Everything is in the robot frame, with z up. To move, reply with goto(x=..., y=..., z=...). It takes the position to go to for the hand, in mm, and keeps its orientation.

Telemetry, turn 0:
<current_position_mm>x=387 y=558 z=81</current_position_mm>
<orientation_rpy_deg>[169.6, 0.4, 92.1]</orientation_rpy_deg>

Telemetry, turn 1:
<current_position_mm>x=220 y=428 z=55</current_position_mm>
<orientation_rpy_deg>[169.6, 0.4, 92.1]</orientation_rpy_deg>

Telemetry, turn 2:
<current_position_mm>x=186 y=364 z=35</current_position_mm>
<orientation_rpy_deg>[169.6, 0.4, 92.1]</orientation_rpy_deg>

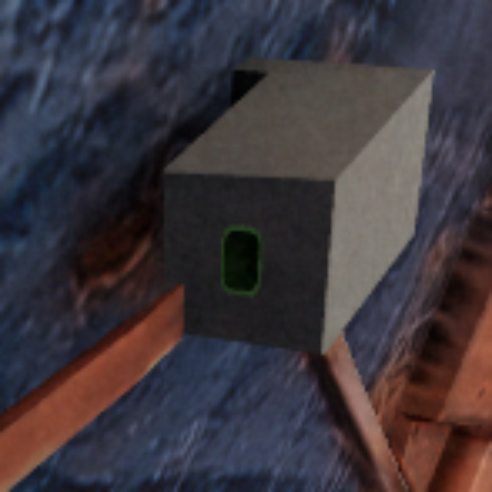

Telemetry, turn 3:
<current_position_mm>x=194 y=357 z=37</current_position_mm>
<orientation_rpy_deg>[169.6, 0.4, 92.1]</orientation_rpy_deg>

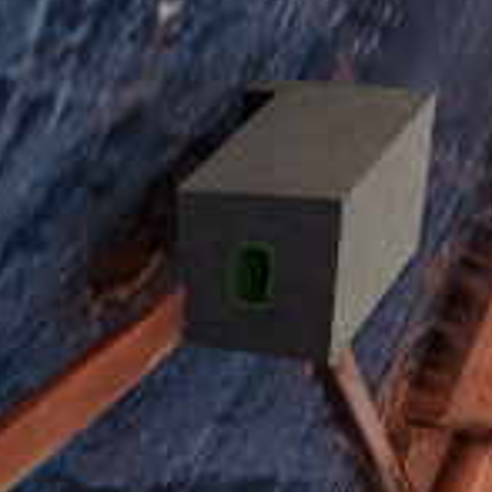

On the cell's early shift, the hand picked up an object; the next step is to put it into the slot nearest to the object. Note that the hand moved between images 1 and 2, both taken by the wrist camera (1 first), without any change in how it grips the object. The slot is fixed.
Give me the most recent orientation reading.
[169.6, 0.4, 92.1]

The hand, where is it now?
x=194 y=357 z=37
